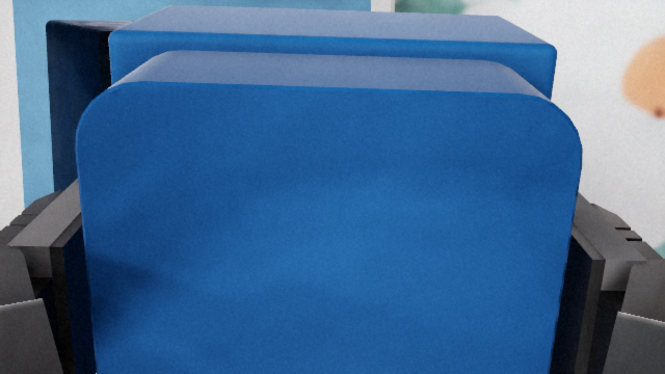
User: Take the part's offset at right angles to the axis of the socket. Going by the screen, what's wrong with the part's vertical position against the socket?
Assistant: It's high
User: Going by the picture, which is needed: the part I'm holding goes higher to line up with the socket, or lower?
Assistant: lower
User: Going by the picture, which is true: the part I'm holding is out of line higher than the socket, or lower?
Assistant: higher
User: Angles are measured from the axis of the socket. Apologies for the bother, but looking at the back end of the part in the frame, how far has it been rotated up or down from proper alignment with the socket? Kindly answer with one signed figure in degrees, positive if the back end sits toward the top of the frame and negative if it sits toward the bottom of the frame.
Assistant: -11°
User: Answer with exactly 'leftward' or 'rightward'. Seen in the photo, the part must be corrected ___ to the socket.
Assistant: leftward
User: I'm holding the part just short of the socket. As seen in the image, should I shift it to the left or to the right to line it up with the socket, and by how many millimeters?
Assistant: To the left, 30 mm
